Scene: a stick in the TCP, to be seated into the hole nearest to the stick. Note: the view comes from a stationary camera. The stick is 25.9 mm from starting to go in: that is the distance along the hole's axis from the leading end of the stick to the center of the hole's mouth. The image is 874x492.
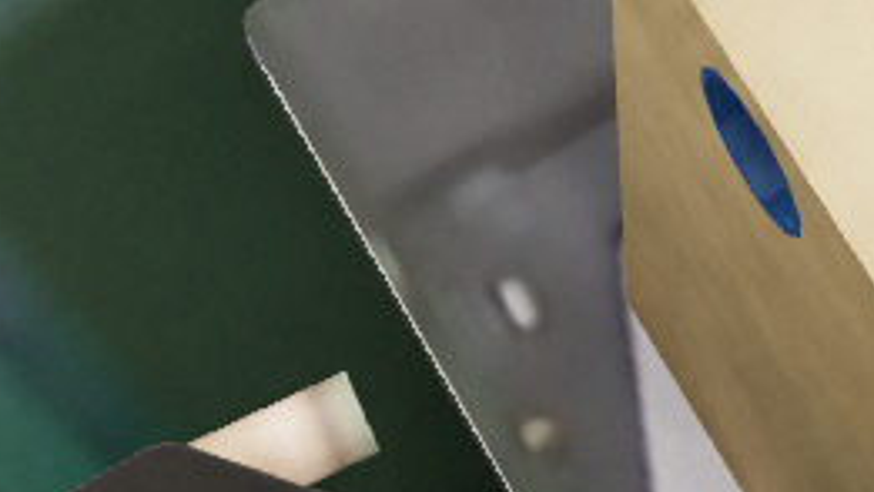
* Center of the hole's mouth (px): (750, 152)
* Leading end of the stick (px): (362, 411)
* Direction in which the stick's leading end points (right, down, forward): [0.90, -0.39, 0.18]
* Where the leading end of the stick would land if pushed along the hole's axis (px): (762, 185)
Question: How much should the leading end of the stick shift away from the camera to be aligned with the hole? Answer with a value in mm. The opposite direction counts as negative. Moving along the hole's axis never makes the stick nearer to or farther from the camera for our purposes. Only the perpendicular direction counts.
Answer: -1.6
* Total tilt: 6 deg
